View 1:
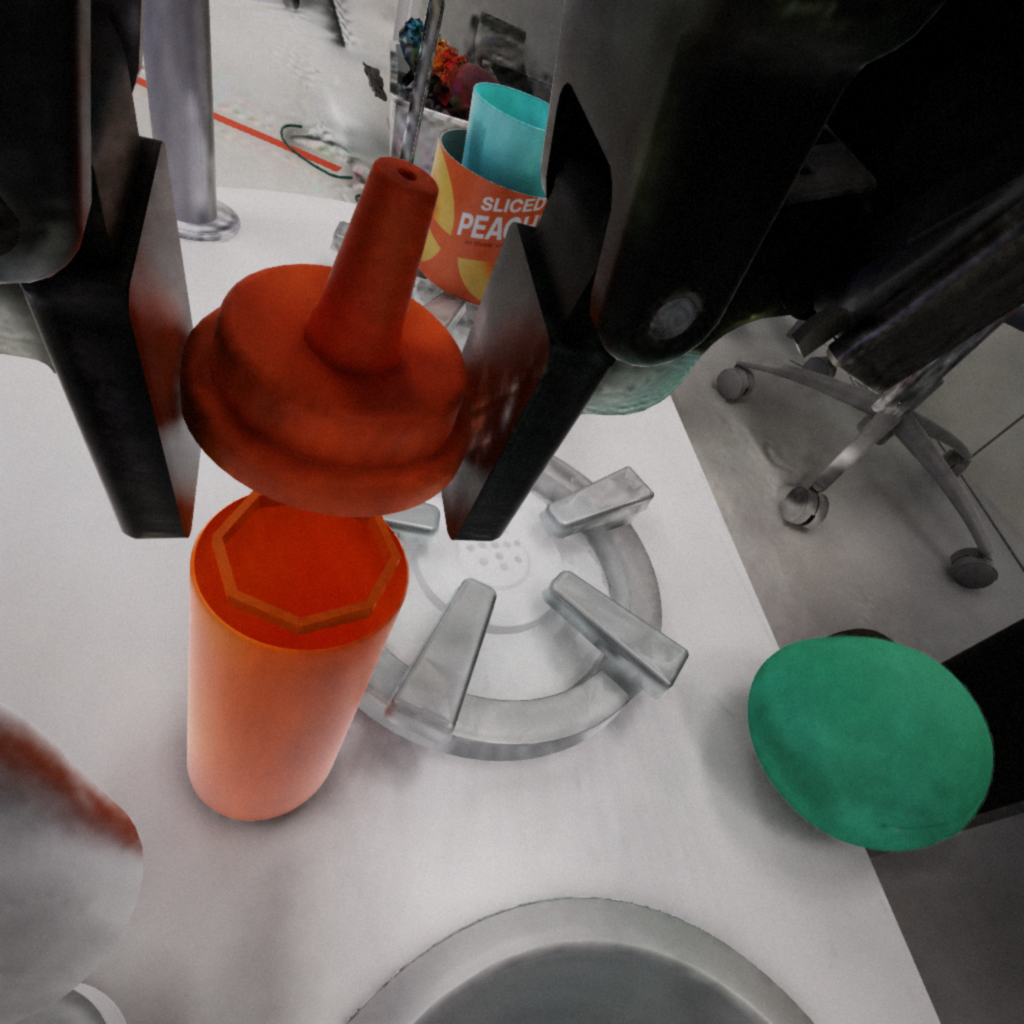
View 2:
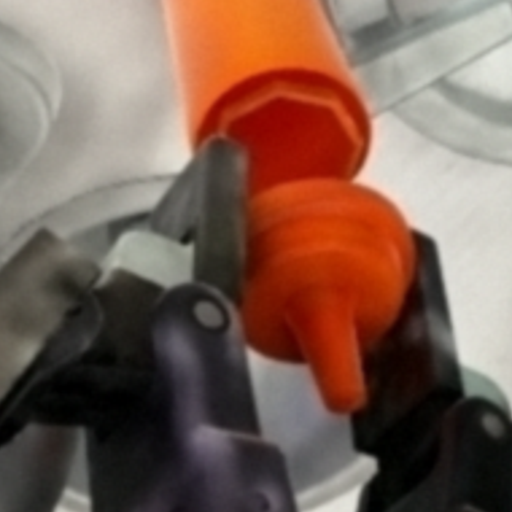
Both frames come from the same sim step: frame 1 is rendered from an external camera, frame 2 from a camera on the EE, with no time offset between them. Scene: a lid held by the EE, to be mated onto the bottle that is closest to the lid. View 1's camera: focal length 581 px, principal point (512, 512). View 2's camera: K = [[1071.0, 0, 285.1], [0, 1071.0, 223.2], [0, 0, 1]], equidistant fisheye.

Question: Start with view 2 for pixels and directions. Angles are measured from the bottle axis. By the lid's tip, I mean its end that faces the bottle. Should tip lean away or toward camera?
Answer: away
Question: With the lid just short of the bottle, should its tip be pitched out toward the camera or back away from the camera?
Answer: Back away from the camera
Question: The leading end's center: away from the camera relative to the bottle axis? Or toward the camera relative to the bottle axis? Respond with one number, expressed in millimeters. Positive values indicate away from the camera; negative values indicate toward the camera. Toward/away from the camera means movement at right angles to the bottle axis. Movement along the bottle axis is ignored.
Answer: 1
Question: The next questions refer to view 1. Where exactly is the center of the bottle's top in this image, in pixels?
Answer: (311, 545)
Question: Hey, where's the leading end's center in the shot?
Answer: (335, 410)
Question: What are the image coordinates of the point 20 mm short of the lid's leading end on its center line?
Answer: (366, 274)
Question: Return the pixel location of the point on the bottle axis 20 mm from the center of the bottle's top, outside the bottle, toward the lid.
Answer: (322, 462)
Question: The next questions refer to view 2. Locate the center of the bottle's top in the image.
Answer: (287, 156)
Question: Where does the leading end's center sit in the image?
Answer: (307, 257)
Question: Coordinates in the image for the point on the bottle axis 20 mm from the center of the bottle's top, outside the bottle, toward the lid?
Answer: (298, 220)
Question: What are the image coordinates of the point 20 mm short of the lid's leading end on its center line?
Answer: (324, 346)
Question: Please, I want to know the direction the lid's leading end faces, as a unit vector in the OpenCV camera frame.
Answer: [-0.11, -0.66, 0.74]
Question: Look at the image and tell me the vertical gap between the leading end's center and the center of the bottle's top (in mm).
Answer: 30
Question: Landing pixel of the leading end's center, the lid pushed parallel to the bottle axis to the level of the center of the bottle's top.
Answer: (290, 158)
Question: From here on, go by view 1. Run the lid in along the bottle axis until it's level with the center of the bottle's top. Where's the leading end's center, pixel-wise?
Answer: (316, 546)
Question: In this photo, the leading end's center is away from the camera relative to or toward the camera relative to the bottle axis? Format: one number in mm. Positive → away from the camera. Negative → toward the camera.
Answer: 0
